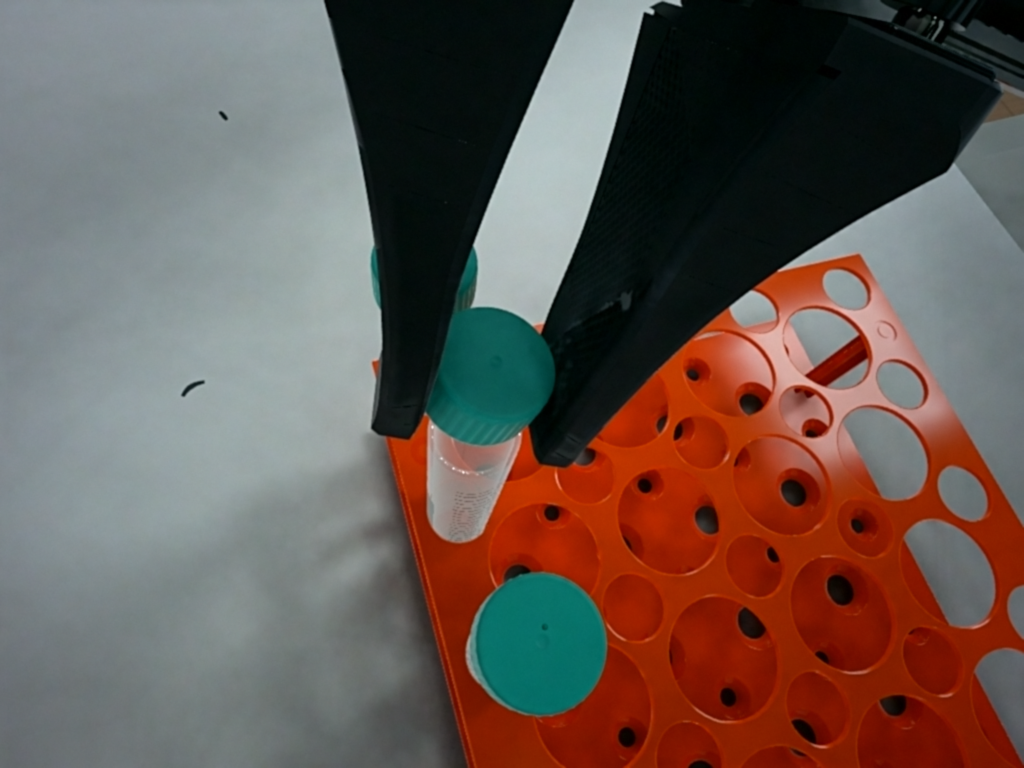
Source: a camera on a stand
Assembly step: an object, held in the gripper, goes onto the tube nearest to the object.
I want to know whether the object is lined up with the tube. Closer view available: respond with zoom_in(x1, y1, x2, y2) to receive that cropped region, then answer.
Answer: zoom_in(370, 290, 630, 550)
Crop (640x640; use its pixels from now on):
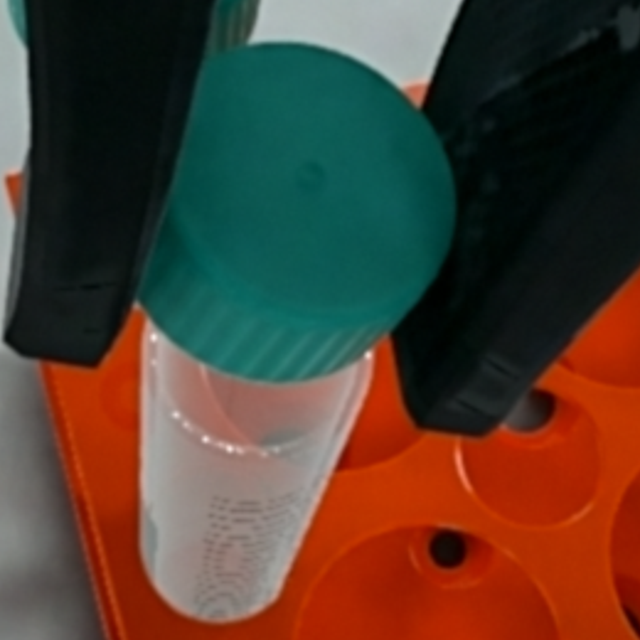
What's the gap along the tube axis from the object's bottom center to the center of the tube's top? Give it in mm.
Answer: 5.2 mm
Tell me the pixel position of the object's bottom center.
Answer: (264, 241)
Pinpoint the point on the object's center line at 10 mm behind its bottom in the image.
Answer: (308, 179)
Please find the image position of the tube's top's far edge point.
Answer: (281, 244)
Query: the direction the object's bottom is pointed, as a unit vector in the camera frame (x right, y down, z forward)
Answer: [-0.33, 0.41, 0.85]
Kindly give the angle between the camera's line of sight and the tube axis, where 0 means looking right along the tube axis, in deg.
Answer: 19.5
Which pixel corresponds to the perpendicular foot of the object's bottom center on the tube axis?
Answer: (264, 324)
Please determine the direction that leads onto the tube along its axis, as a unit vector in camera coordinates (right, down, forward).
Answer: [-0.13, 0.40, 0.91]
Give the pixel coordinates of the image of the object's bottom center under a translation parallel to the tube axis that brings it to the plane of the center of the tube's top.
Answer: (258, 269)
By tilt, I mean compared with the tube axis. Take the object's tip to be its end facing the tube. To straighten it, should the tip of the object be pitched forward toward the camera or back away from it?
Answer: The tip should be pitched back away from the camera.
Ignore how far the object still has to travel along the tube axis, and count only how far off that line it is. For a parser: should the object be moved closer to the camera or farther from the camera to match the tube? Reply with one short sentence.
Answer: It should be moved closer to the camera.
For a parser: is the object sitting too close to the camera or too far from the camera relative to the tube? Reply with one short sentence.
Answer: It is too far from the camera.
